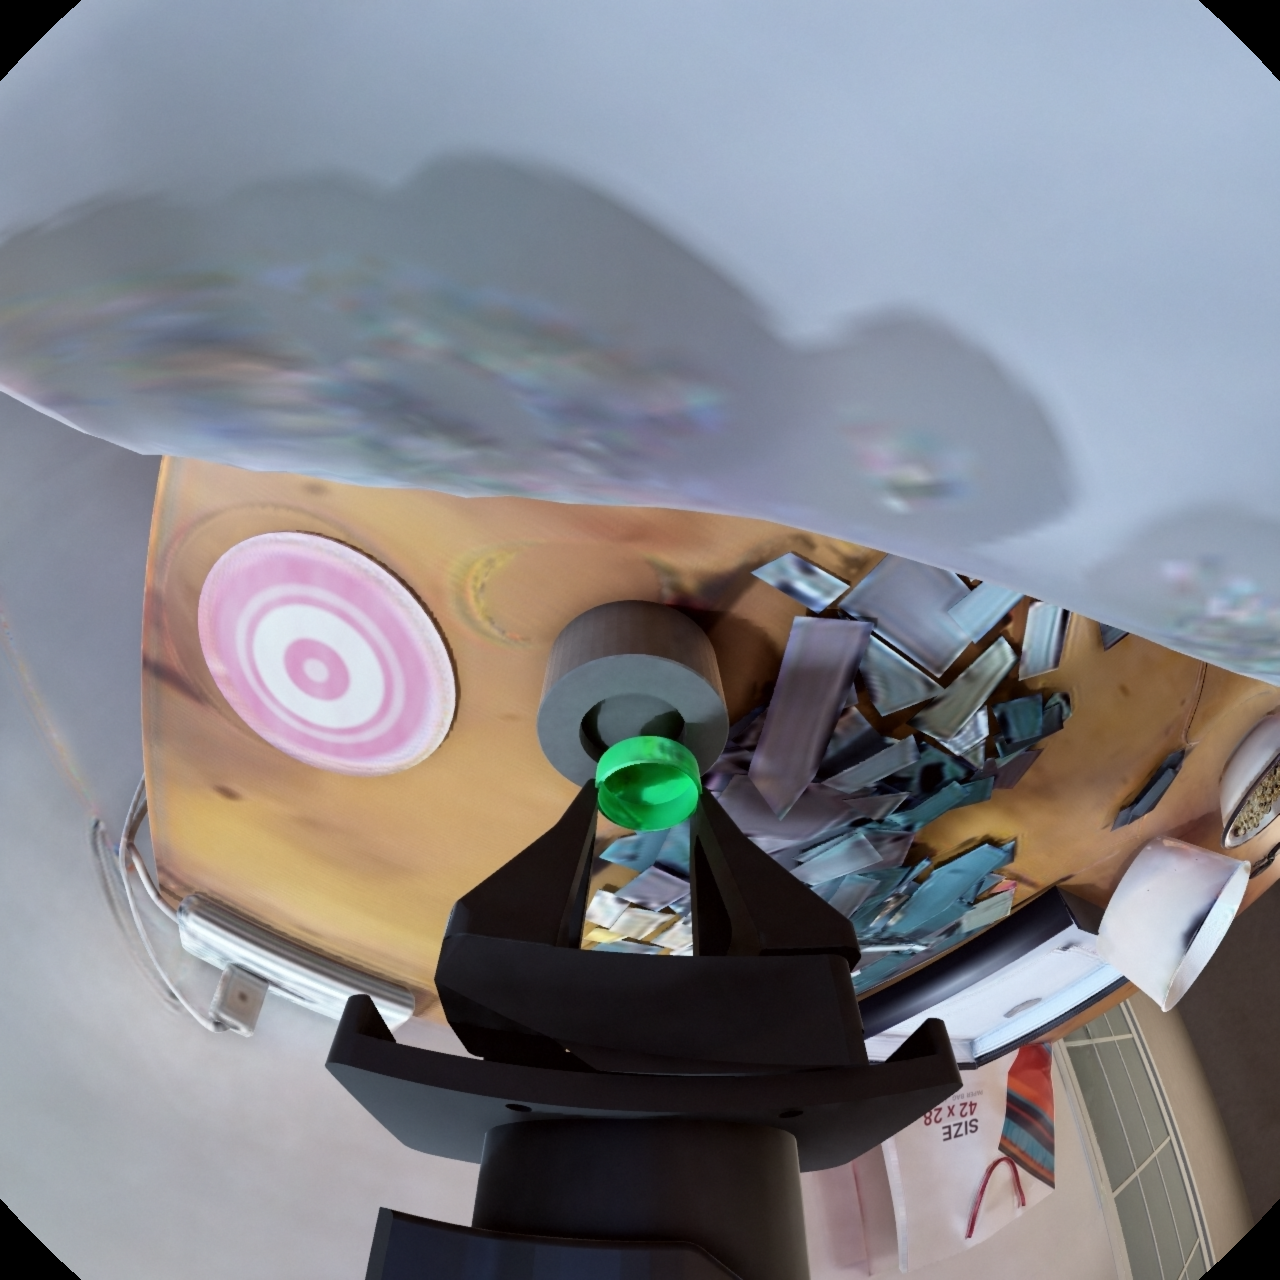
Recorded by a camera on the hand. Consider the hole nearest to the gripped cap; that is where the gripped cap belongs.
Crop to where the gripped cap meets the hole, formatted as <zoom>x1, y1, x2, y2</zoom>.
<zoom>510, 600, 730, 820</zoom>
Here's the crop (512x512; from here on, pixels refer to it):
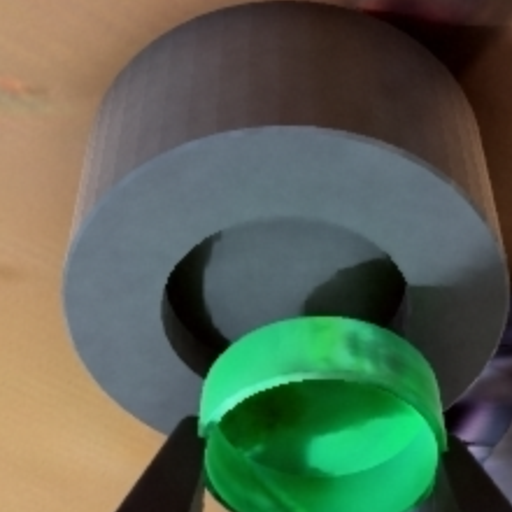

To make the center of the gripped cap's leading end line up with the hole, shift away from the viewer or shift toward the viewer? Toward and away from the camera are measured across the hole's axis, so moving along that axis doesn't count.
toward

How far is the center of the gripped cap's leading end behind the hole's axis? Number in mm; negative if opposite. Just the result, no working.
+8
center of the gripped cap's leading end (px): [320, 397]
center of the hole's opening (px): [286, 314]
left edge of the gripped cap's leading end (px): [202, 399]
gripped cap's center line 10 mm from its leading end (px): [321, 456]
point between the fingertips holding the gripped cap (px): [316, 463]
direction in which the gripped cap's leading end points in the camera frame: [0.00, -0.53, 0.85]
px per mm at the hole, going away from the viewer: 5.9
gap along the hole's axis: 7 mm
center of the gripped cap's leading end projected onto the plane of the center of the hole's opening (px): [318, 359]
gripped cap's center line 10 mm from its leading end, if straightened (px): [322, 456]
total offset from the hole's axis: 9 mm
